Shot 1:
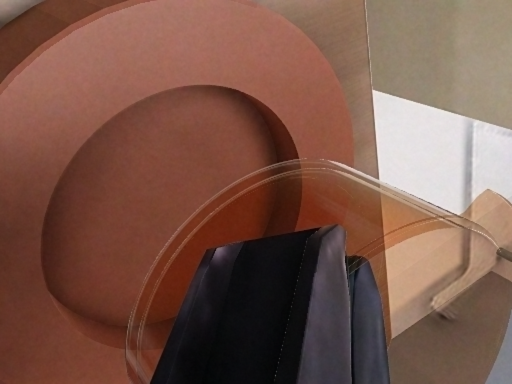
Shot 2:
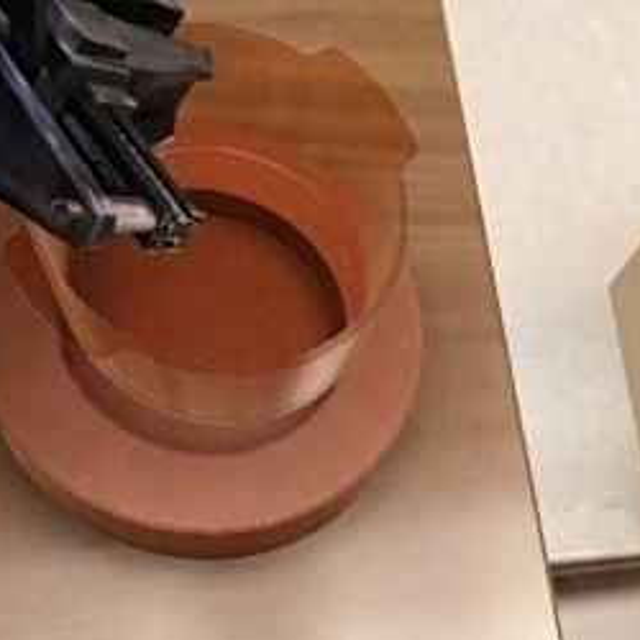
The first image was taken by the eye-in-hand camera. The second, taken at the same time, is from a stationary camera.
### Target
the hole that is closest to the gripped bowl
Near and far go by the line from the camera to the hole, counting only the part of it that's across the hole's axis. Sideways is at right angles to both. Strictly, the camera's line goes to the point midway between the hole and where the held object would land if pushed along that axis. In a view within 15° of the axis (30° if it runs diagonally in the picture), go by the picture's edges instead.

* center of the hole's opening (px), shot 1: [188, 226]
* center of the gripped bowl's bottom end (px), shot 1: [269, 301]
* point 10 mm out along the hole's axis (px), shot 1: [205, 242]
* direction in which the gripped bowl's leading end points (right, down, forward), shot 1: [-0.56, -0.39, 0.73]
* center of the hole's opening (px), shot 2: [205, 318]
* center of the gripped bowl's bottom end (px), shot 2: [220, 281]
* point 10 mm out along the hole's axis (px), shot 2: [205, 302]
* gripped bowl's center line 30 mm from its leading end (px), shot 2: [221, 217]
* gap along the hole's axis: 35 mm
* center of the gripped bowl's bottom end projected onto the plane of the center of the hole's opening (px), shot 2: [218, 340]
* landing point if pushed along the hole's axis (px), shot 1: [202, 241]
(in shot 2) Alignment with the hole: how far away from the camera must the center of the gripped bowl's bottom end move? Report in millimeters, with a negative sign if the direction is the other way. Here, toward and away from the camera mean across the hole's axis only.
7
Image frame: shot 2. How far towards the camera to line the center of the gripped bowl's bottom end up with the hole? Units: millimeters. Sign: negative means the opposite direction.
-7
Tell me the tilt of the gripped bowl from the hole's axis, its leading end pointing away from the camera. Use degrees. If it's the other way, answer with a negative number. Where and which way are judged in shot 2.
1
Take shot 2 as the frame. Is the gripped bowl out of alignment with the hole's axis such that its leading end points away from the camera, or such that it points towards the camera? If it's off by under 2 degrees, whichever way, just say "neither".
neither
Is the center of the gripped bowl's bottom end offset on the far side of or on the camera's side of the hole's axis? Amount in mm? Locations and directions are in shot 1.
far side, 8 mm
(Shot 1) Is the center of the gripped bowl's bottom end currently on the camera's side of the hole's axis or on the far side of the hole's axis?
far side
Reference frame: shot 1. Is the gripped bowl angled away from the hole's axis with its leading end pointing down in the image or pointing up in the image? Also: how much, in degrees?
up, 1 degree
